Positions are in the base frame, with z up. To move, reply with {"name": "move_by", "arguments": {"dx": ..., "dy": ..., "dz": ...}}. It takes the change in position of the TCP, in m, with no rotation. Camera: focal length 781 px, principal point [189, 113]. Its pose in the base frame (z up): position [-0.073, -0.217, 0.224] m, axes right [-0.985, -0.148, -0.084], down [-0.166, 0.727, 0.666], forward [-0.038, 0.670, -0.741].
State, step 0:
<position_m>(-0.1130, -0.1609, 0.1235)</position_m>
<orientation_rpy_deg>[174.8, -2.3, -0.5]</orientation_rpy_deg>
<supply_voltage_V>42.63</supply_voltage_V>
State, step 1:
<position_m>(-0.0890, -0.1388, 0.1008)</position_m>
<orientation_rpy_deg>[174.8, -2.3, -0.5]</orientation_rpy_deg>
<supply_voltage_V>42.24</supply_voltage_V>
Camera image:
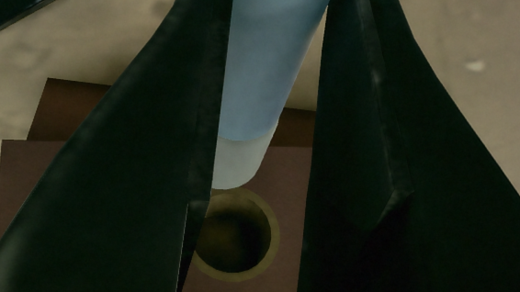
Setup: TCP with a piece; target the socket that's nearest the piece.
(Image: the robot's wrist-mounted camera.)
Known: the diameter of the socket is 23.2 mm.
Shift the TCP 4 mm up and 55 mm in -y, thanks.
{"name": "move_by", "arguments": {"dx": 0.0000, "dy": -0.0550, "dz": 0.0040}}
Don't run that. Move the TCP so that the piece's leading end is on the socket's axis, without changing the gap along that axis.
{"name": "move_by", "arguments": {"dx": -0.0090, "dy": 0.0030, "dz": 0.0077}}
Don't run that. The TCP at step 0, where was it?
(-0.1130, -0.1609, 0.1235)
